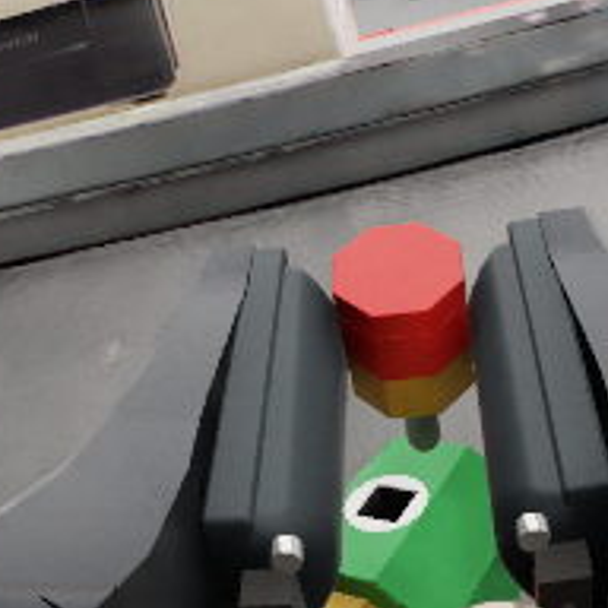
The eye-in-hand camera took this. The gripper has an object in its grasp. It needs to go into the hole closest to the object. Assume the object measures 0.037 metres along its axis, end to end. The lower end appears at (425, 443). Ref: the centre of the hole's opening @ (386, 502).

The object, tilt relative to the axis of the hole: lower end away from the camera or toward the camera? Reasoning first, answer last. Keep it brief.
If it were straight, the object would be seen about 53° from end-on
It's seen about 36° from end-on
Its back end leans 53 - 36 = 17° toward the camera, so its lower end points away from the camera
Answer: away
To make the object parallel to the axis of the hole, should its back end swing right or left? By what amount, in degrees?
left, 3 deg
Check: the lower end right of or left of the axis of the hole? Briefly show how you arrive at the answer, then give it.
Lower end at (425, 443), hole at (386, 502)
Gap along the axis ≈ 9.9 mm
Pushed straight in, it lands at (439, 492)
Its miss has a component of 53.5 px right
Scale that way ≈ 6.62 px/mm
Offset = 53.5 / 6.62 = 8.1 mm
Answer: right
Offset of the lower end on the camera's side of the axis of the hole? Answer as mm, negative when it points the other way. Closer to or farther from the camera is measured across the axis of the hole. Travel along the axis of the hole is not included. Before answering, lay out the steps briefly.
Lower end at (425, 443), hole at (386, 502)
Gap along the axis ≈ 9.9 mm
Pushed straight in, it lands at (439, 492)
Its miss has a component of 5.1 px toward the camera
Scale that way ≈ 4.07 px/mm
Offset = 5.1 / 4.07 = 1.3 mm
Answer: +1.3
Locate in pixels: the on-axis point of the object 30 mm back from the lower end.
(403, 305)
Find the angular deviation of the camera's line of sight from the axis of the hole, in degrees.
51 deg
